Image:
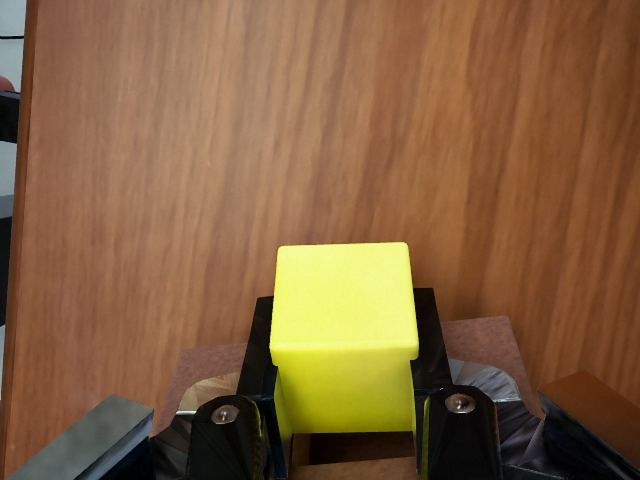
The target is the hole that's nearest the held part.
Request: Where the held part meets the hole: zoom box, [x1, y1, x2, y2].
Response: [150, 110, 520, 480]
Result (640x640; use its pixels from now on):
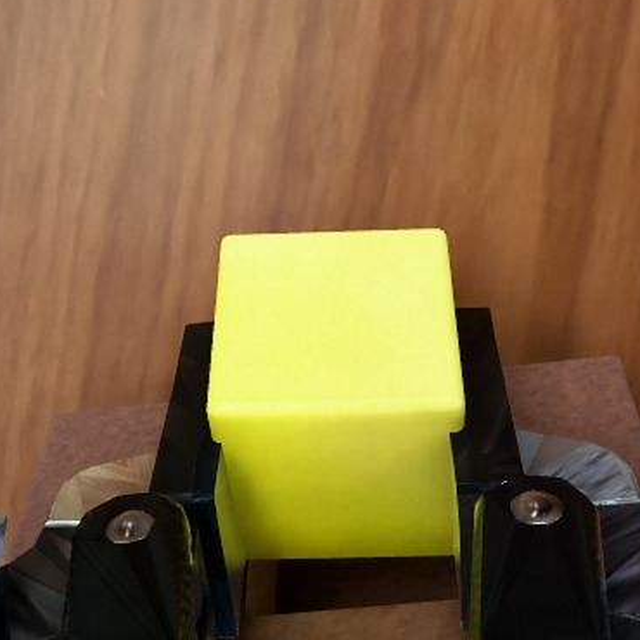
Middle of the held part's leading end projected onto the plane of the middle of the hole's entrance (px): [351, 492]
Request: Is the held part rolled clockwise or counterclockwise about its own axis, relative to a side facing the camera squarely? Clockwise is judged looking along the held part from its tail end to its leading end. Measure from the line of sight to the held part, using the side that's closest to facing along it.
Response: Clockwise
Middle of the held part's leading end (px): [346, 464]
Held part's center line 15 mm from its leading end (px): [342, 390]
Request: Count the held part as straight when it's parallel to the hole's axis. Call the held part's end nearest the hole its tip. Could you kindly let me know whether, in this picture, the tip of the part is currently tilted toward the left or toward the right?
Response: The tip is tilted toward the left.
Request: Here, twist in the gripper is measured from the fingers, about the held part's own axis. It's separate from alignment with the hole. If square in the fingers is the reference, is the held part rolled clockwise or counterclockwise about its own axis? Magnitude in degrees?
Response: 0°
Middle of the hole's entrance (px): [366, 510]
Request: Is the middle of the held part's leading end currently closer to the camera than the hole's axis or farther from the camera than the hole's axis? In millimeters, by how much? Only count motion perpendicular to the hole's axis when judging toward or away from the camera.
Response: 3.9 mm farther
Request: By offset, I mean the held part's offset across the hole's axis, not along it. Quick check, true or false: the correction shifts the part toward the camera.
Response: True
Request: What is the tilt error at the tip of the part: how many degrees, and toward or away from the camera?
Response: 11° away from the camera
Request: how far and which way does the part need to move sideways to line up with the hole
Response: 1.6 mm right
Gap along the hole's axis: 5.0 mm
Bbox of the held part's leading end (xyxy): [232, 378, 463, 563]
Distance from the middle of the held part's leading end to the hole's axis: 4.2 mm
